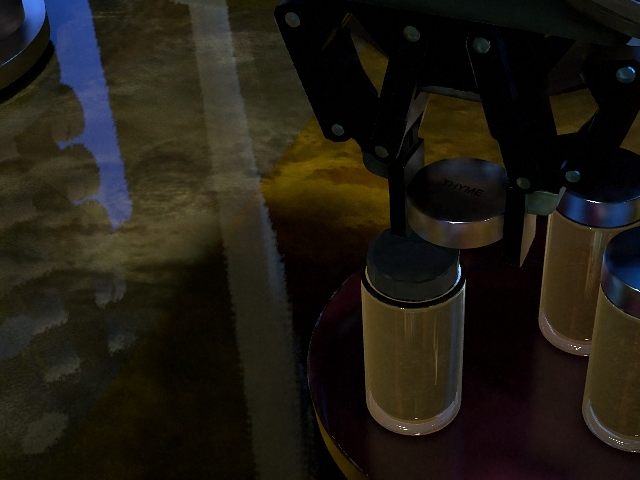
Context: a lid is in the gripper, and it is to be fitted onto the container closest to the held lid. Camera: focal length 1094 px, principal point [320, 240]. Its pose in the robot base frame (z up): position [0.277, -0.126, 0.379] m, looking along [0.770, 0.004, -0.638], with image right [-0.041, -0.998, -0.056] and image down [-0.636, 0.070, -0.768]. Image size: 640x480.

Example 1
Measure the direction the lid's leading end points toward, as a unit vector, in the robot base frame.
[-0.01, -0.02, -1.00]

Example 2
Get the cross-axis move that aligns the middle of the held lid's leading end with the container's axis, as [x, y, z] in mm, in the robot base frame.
[-3.1, 19.9, 0.0]

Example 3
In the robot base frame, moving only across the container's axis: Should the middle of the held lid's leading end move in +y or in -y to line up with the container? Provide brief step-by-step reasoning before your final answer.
Move right ≈ -19.3 mm, along [-0.13, -0.99, 0.00]
Move away from the camera ≈ -5.7 mm, along [0.99, -0.13, 0.00]
y: -19.3 × -0.99 + -5.7 × -0.13 = 19.8 mm
So: +y

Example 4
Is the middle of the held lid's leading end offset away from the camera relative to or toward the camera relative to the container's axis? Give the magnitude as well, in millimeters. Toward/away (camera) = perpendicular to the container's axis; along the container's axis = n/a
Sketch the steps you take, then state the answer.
Leading end at [462, 213], container at [412, 252]
Gap along the axis ≈ 15.7 mm
Pushed straight on, it lands at [461, 244]
Its miss has a component of 9.1 px away from the camera
Scale that way ≈ 1.6 px/mm
Offset = 9.1 / 1.6 = 5.7 mm
So: Away, 5.7 mm

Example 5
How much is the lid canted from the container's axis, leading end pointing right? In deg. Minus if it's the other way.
1

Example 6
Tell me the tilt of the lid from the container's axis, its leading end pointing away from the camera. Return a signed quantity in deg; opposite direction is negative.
0

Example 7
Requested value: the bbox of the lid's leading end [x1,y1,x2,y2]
[407, 181, 517, 248]

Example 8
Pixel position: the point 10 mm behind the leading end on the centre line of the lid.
[462, 193]

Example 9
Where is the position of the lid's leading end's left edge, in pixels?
[407, 214]

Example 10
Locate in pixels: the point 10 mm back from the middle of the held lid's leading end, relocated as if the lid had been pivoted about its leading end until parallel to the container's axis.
[462, 193]
